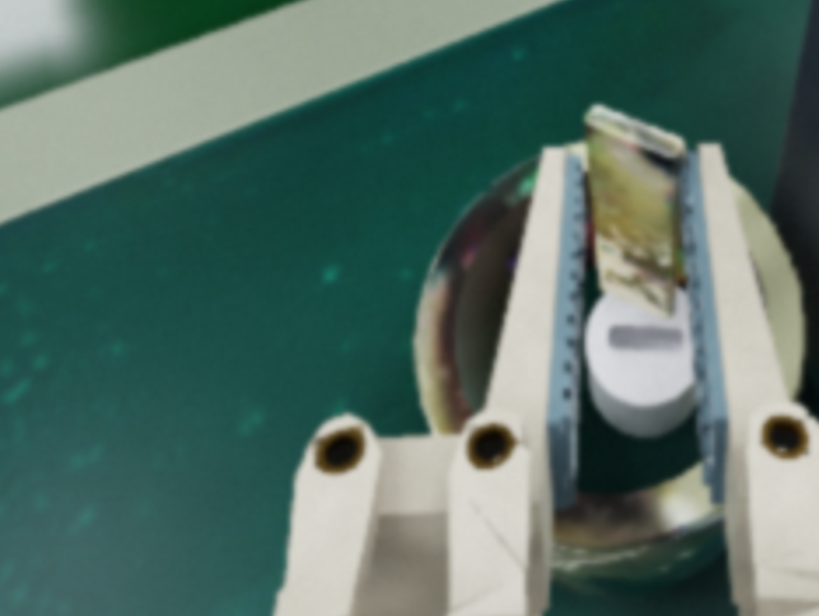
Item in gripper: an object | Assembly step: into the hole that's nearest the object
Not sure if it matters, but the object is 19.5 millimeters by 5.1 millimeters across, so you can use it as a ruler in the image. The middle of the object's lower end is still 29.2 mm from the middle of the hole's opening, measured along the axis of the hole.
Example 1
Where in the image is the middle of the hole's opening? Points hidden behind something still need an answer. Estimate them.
[646, 338]

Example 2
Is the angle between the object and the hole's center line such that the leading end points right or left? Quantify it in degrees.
0°

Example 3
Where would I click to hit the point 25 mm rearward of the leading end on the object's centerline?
[636, 255]

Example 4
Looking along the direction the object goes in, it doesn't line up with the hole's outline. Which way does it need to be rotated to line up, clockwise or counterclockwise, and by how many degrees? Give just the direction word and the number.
counterclockwise 22

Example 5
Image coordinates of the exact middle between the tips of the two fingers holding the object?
[633, 198]

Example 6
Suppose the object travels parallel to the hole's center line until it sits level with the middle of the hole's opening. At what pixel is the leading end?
[638, 340]

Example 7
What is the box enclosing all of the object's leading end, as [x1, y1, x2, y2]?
[601, 274, 675, 321]

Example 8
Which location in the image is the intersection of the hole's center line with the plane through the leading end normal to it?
[646, 295]

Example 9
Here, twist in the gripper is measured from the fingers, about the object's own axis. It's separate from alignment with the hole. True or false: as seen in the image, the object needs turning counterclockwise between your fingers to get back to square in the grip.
True

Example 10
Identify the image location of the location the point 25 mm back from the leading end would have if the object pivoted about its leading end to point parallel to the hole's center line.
[637, 254]

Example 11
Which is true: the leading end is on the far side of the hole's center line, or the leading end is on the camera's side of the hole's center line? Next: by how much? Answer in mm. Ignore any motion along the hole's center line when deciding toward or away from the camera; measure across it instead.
1 mm to the camera's side

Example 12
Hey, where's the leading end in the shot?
[637, 297]

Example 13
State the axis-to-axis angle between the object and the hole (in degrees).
1
